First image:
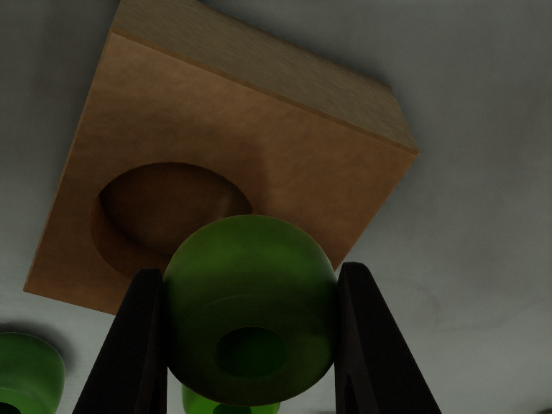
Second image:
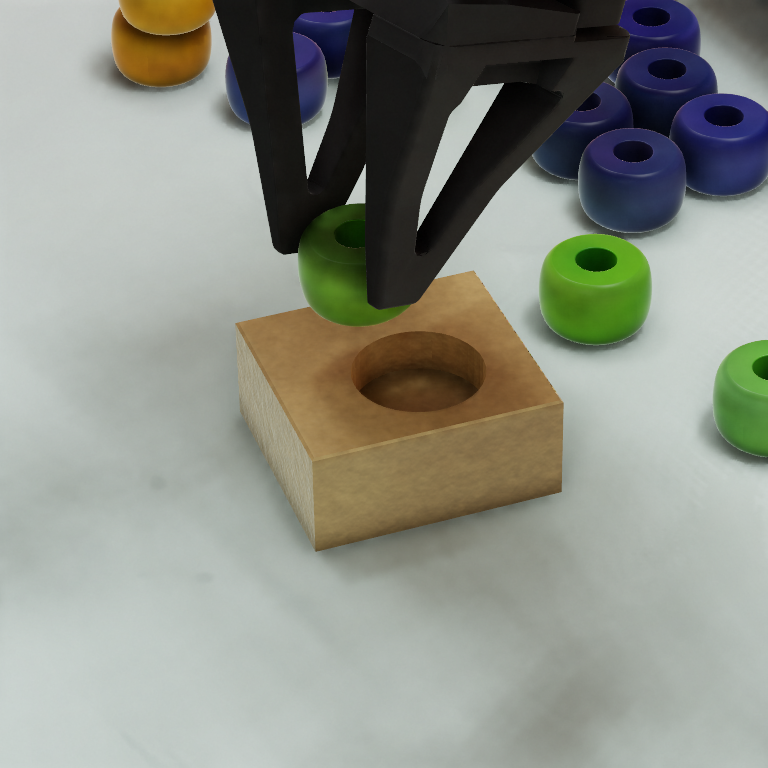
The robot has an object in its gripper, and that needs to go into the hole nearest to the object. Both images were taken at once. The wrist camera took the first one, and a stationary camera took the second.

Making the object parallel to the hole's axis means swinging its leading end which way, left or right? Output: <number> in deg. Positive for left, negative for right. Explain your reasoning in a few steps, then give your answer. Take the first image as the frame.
Leading end at [249, 273]
10 mm back along its center line: [250, 313]
If it were straight, that would be at [251, 317]
The difference has a component of 1.3 px left
At about 6.4 px/mm, that's 1.3 / 6.4 = 0.2 mm
Its back end leans asin(0.2 / 10) = 1° that way, so its leading end points right
Answer: +1

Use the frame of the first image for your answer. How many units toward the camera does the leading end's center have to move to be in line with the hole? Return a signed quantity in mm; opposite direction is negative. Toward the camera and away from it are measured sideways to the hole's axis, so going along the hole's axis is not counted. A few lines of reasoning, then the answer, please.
The first image: leading end at [249, 273], hole at [174, 231]
The second image: leading end at [362, 295], hole at [418, 370]
Let g be the gap along the axis, d the offset away from the first image's camera, and s the offset to the right in the first image
s ≈ 13.7 mm
In the first image it looks 5.9 mm out along the axis: 0.64 g + 0.77 d - 0.07 s = 5.9
In the second image it looks -13.0 mm across the axis (right is positive): 0.76 d - 0.65 s = -13.0
Solving: g = 17.2 mm, d = -5.4 mm
Answer: -5.4

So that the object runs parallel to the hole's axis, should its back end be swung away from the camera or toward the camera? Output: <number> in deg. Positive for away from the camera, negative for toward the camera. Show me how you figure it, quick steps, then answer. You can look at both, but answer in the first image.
If it were straight, the object would be seen about 43° from end-on
It's seen about 39° from end-on
Its back end leans 43 - 39 = 4° toward the camera, so its leading end points away from the camera
Answer: +4
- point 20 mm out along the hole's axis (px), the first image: [166, 306]
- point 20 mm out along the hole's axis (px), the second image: [417, 301]
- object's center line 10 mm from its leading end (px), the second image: [359, 262]
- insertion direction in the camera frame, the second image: [0.02, 0.80, 0.60]
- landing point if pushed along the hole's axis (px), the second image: [363, 354]
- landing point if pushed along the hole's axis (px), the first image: [246, 211]
